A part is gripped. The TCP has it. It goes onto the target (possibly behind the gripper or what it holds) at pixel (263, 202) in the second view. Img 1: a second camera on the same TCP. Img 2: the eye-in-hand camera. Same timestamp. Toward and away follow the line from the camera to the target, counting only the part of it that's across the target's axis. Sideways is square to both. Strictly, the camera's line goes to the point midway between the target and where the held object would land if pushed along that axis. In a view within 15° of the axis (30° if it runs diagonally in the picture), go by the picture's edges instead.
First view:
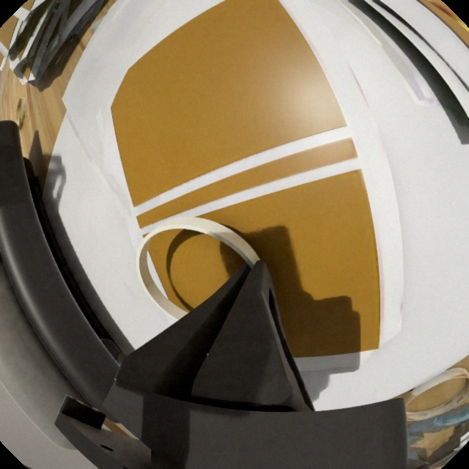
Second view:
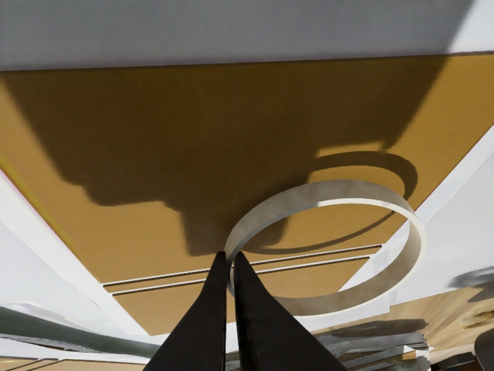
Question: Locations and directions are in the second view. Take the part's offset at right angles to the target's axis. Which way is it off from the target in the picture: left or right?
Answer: Right
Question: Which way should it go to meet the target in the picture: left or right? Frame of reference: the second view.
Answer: Left
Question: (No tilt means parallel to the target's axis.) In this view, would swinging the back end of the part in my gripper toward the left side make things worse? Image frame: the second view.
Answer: Yes
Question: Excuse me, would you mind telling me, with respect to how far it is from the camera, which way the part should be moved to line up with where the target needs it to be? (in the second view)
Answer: Nearer the camera
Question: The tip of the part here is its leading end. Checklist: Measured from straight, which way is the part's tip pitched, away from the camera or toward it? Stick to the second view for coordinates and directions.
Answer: The tip is pitched 12.7° away from the camera.
